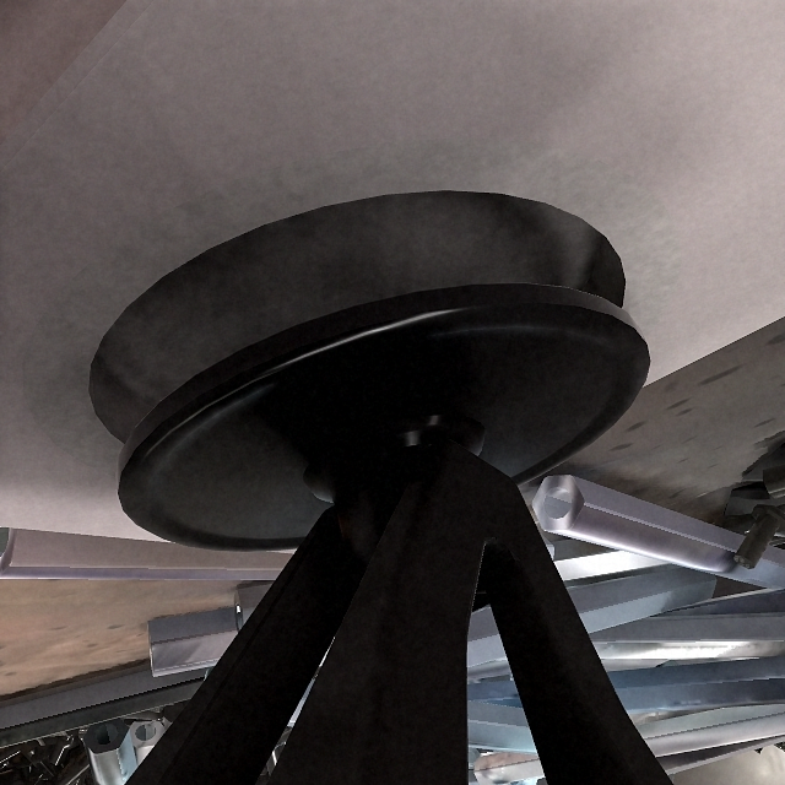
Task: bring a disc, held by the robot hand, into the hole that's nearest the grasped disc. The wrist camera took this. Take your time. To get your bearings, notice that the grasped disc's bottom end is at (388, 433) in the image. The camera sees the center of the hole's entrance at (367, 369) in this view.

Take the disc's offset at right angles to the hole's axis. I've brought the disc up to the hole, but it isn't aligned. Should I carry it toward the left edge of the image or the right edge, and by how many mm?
The left edge, 0.6 mm
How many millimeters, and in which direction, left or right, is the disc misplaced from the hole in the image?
0.6 mm, right
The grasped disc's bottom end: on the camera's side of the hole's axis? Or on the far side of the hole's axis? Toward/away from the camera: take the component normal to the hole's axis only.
Far side
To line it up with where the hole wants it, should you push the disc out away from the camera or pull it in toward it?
Pull in
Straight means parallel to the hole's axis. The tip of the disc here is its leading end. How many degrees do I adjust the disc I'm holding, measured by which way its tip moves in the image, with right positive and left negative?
1.8°
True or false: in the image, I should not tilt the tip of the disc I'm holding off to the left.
True
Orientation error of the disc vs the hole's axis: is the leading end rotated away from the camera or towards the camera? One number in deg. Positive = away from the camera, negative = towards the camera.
-1.1
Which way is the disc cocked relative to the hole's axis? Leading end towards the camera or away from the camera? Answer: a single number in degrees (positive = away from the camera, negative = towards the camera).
-1.1
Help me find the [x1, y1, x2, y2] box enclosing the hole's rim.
[88, 190, 625, 477]
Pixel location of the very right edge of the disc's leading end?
(638, 363)
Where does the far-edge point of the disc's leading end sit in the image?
(405, 508)
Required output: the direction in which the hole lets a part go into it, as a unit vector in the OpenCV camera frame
[-0.22, -0.87, 0.43]
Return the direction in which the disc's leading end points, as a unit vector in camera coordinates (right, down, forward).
[-0.26, -0.87, 0.41]
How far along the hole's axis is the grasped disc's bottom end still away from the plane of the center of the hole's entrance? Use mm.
9.0 mm
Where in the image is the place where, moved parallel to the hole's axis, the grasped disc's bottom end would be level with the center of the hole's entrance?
(374, 379)
